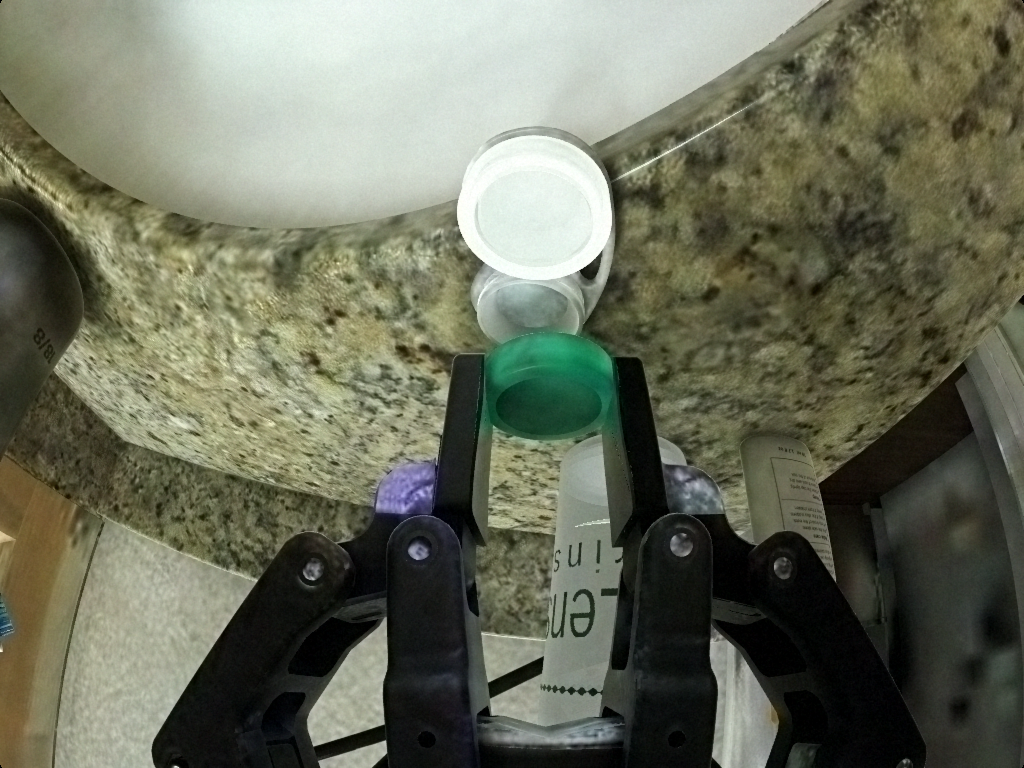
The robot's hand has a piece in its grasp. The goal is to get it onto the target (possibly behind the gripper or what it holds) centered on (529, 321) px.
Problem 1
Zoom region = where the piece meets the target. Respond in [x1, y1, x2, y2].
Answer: [410, 200, 670, 460]
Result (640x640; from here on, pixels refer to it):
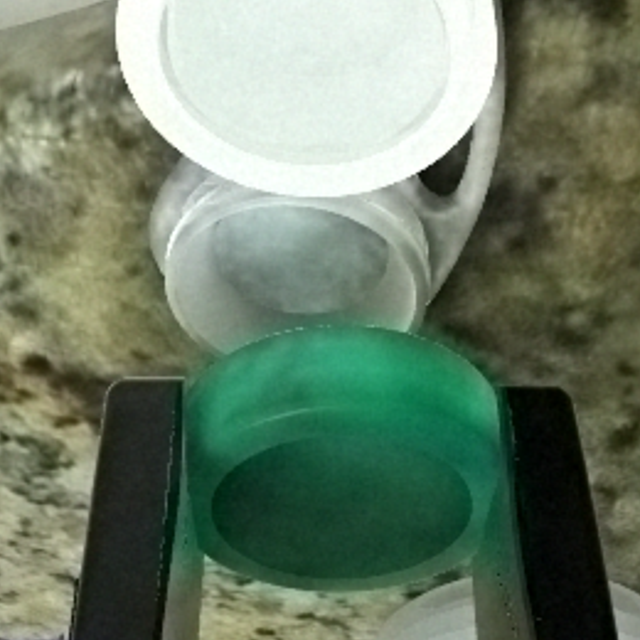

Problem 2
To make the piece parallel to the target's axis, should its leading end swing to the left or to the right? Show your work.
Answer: Leading end at (340, 433)
10 mm back along its center line: (341, 523)
If it were straight, that would be at (332, 523)
The difference has a component of 9.0 px to the right
At about 11.18 px/mm, that's 9.0 / 11.18 = 0.8 mm
Its rear end leans asin(0.8 / 10) = 5° that way, so its leading end points to the left
Answer: right

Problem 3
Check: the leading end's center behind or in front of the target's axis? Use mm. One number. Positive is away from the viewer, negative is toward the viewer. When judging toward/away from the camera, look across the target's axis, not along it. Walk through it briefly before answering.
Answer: Leading end at (340, 433), target at (295, 298)
Gap along the axis ≈ 14.4 mm
Pushed straight on, it lands at (348, 322)
Its miss has a component of 18.5 px away from the viewer
Scale that way ≈ 6.71 px/mm
Offset = 18.5 / 6.71 = 2.8 mm
Answer: 2.8
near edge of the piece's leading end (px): (355, 322)
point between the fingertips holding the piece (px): (340, 440)
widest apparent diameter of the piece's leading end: 325 px
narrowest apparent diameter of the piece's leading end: 199 px
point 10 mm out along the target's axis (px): (285, 373)
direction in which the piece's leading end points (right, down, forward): [0.03, -0.80, 0.59]
